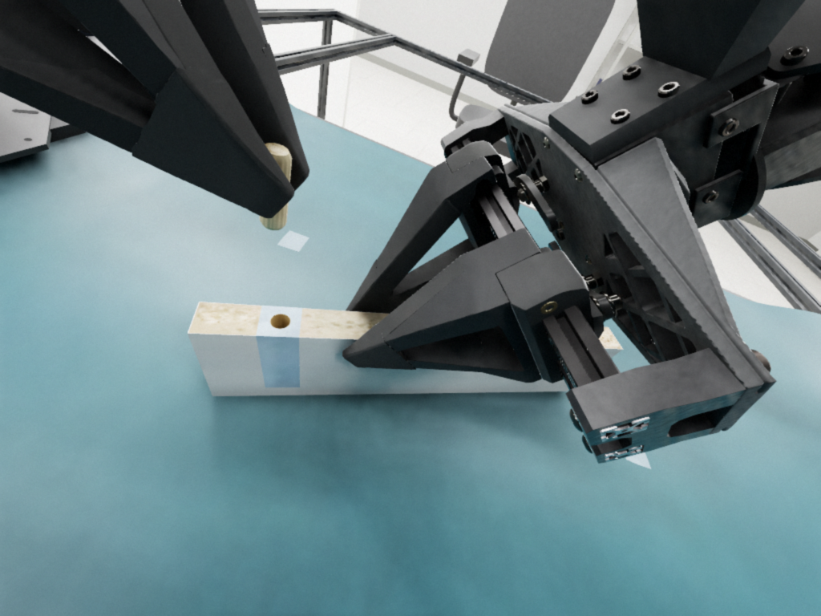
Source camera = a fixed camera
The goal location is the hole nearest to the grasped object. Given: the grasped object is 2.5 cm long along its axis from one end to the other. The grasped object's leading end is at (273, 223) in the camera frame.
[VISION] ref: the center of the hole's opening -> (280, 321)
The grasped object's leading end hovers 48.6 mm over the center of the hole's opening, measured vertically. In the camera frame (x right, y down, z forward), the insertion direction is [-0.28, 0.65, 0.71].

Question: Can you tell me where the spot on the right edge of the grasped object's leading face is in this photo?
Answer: (286, 225)
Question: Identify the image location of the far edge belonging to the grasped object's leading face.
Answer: (272, 216)
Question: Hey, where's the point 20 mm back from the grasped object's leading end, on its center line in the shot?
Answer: (275, 165)
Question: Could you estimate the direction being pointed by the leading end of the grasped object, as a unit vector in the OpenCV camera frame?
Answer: [-0.34, 0.62, 0.71]
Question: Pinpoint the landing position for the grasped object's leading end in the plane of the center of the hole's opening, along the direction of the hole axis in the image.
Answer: (276, 318)
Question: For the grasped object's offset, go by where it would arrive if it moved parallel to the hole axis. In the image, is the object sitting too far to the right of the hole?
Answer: No
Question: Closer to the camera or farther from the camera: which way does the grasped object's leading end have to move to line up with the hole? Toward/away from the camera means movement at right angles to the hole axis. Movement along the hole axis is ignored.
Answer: Closer
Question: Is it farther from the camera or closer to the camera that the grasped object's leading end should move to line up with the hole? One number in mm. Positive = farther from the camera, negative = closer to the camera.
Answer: -2
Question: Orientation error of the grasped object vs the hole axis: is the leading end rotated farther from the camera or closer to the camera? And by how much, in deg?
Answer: Farther, 1.9 degrees
